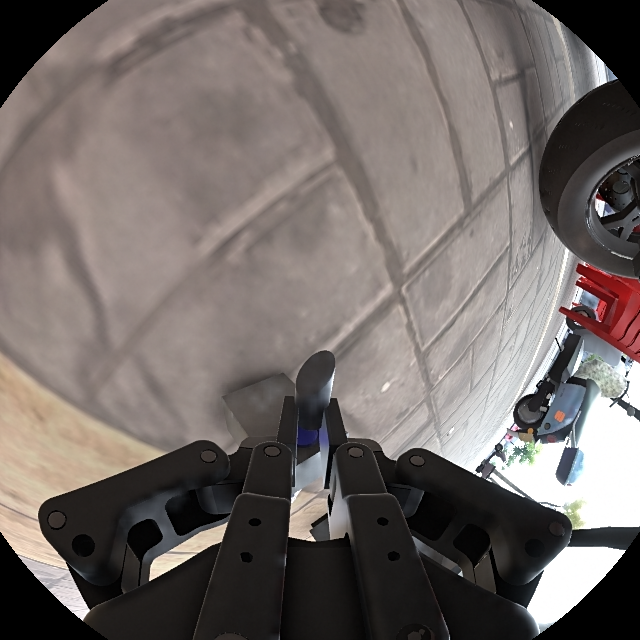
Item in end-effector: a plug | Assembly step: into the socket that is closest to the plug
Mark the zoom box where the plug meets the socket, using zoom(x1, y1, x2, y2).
zoom(190, 320, 360, 490)
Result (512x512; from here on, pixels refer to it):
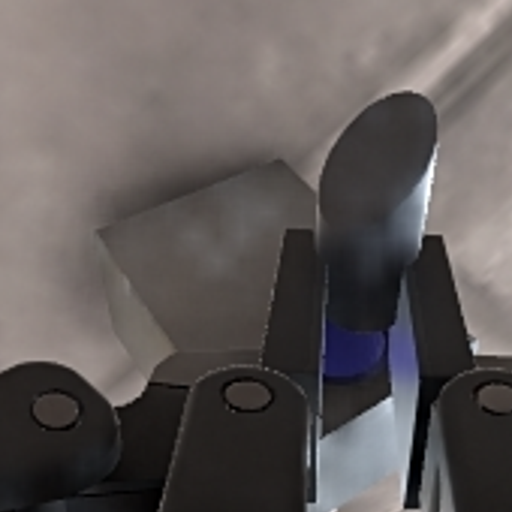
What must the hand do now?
Shift the plug 3.1 mm to the left and 1.8 mm away from the viewer. Then slide it straight in.
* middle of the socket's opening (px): x=337, y=339
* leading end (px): x=360, y=303
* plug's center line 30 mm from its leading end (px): x=376, y=154
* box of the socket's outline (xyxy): [290, 303, 384, 376]
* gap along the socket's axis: 12.1 mm
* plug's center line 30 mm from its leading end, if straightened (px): x=378, y=155
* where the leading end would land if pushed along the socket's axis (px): x=355, y=349
